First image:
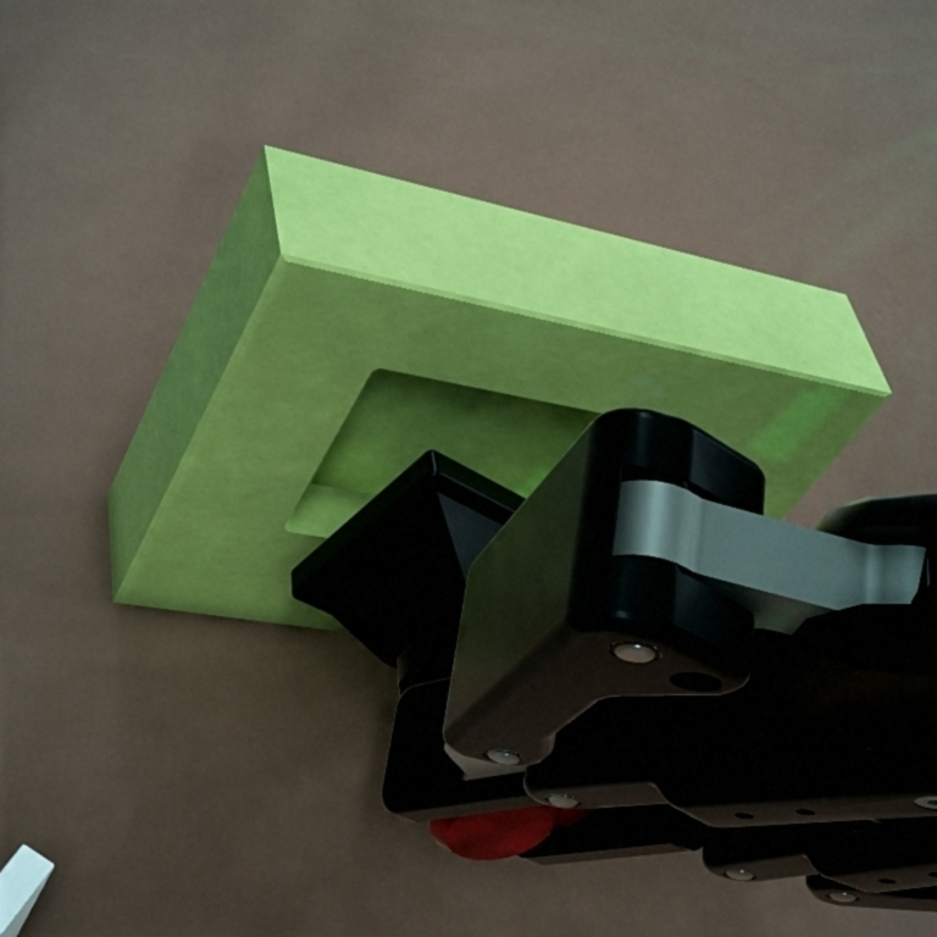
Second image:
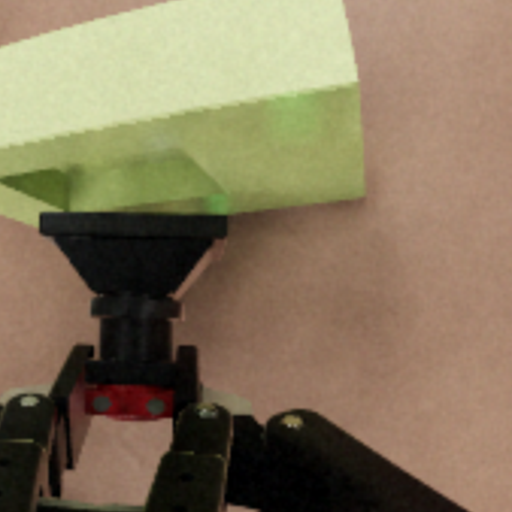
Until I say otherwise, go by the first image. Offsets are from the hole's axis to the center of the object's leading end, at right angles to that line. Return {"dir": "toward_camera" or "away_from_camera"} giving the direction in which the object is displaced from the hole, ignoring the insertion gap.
{"dir": "away_from_camera"}
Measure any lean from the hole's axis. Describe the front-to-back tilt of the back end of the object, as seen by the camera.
Leaning toward the camera
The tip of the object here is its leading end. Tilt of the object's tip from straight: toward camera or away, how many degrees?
Away, 2.9°
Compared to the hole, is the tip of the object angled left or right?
Right.
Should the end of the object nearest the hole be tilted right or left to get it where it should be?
left
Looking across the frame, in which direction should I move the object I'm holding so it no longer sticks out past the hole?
To the right.
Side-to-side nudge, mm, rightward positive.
4.1 mm
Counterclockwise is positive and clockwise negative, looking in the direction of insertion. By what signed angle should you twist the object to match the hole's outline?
+17.5°
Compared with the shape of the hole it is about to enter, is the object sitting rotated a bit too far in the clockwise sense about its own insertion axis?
Yes
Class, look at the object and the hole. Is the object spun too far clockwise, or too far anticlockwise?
clockwise
